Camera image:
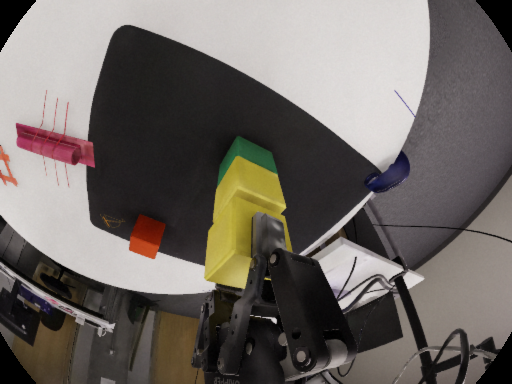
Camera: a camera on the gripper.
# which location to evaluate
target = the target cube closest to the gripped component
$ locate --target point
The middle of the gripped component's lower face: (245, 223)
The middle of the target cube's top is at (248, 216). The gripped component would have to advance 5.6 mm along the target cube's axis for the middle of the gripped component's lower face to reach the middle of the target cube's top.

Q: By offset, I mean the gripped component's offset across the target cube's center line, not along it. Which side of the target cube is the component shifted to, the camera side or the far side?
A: The far side, 2 mm.
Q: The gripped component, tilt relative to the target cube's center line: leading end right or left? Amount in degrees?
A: 0°
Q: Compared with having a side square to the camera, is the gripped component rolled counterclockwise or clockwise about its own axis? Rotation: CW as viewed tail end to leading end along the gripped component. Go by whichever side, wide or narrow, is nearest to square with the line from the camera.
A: Clockwise
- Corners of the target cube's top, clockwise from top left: (237, 187), (287, 208), (257, 238), (212, 224)
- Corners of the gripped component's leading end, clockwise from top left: (234, 194), (285, 215), (254, 244), (208, 230)
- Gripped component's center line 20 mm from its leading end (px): (246, 242)
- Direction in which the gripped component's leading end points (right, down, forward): [-0.07, -0.65, 0.76]
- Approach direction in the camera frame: [-0.07, -0.65, 0.76]
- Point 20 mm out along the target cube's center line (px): (249, 234)
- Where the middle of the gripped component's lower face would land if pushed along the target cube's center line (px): (245, 218)
